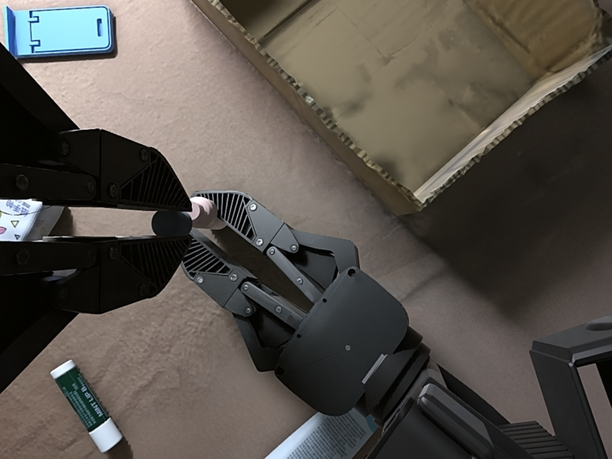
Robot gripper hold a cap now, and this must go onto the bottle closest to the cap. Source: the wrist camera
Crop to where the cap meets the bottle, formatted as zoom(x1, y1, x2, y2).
zoom(140, 170, 240, 270)
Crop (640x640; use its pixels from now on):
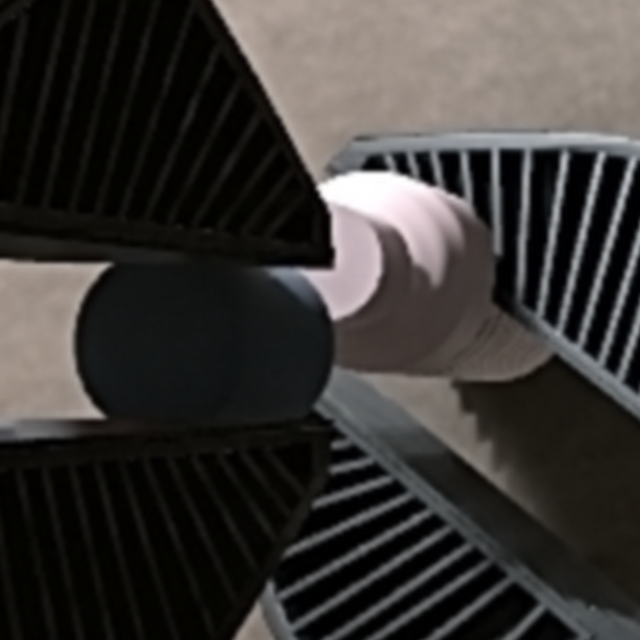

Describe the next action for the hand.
Swing the cap's back end 2° toward the top of the picture and 15° nearer to the camera, pivoting on its leading end. Shift the cap 8 mm toward the top of the picture and 4 mm further from the camera. Then push it straight on.
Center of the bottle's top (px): [322, 261]
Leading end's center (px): [260, 346]
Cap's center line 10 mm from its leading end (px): [189, 344]
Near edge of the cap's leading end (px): [339, 359]
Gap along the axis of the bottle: 27 mm
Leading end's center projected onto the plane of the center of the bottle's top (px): [354, 354]
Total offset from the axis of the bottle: 9 mm
